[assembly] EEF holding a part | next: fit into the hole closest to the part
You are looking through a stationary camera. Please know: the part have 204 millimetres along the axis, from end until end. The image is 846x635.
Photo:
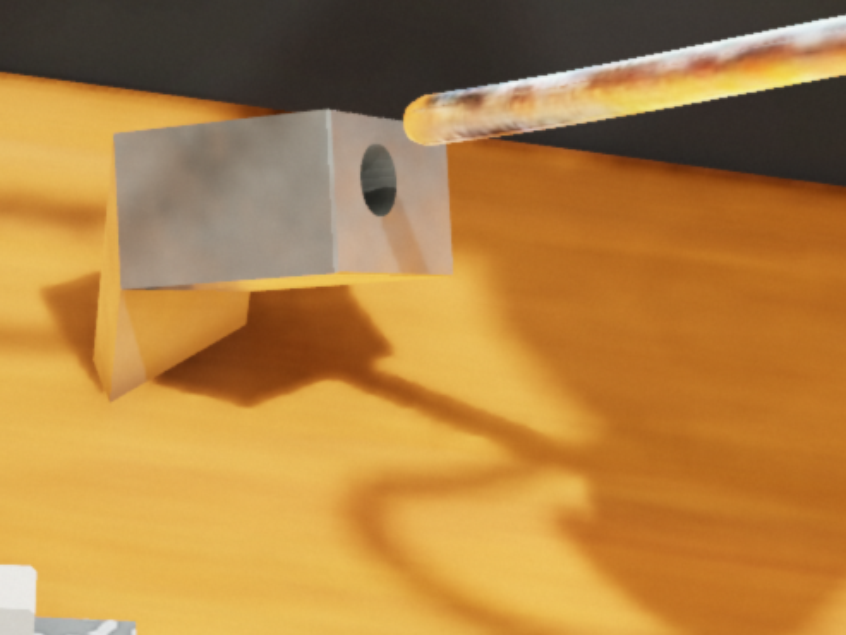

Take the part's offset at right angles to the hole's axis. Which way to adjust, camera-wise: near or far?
Far.
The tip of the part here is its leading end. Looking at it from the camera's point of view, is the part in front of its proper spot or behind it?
front
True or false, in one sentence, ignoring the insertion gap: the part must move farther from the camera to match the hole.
True, it must move farther from the camera.
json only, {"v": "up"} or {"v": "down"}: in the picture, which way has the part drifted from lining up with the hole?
{"v": "up"}
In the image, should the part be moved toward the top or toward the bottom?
Bottom
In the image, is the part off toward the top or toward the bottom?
Top
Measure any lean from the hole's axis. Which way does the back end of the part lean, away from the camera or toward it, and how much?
Toward the camera, 10.6 degrees.
